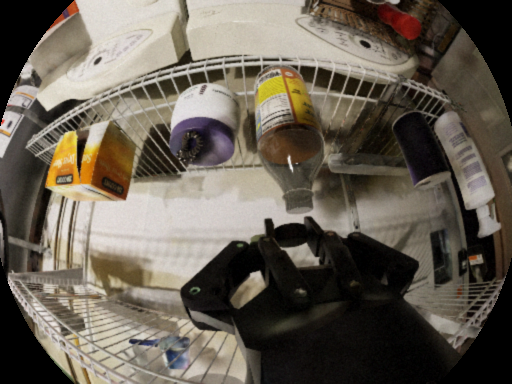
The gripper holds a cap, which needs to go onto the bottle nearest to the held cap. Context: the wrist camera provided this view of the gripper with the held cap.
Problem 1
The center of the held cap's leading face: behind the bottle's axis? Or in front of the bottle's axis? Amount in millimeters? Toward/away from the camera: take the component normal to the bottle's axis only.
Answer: Unclear from this view: somewhere between 2 mm in front and 12 mm behind. A closer look or another angle would help.

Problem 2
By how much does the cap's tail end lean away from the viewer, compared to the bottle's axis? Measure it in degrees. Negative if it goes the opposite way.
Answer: -12

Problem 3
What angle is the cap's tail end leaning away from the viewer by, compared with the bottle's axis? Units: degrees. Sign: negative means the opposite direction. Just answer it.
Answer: -12

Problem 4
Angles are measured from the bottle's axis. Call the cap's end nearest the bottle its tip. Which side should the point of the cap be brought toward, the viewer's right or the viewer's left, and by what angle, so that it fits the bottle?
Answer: The viewer's right, 4°

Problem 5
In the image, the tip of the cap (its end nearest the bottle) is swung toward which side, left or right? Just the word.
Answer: left
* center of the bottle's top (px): (299, 211)
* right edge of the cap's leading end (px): (306, 227)
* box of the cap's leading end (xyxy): [273, 222, 306, 235]
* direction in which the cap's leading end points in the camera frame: [-0.04, -0.83, 0.56]
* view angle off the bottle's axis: 75°

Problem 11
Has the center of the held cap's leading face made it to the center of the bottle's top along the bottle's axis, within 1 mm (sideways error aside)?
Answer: no
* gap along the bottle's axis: 14 mm
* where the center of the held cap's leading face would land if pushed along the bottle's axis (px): (288, 214)
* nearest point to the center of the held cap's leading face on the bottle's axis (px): (301, 227)
